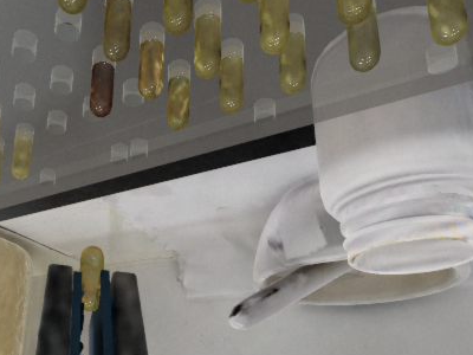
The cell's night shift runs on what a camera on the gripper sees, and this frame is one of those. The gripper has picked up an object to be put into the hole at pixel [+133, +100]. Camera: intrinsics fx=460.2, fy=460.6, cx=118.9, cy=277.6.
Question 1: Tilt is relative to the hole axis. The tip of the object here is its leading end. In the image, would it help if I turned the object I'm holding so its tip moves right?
Yes
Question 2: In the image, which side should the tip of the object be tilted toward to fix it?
Right
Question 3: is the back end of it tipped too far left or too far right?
right
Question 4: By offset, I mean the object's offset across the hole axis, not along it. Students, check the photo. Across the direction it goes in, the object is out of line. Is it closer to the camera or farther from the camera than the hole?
Closer
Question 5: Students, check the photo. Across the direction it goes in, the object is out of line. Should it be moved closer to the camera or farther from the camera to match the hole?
Farther
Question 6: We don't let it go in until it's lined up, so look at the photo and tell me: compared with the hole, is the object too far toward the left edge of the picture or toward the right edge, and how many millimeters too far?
Toward the left edge, 8.8 mm
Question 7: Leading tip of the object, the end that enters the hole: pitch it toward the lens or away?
Toward the lens
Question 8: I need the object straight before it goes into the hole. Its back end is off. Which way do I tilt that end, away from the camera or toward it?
Away from the camera.
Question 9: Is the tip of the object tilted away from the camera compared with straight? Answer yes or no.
yes
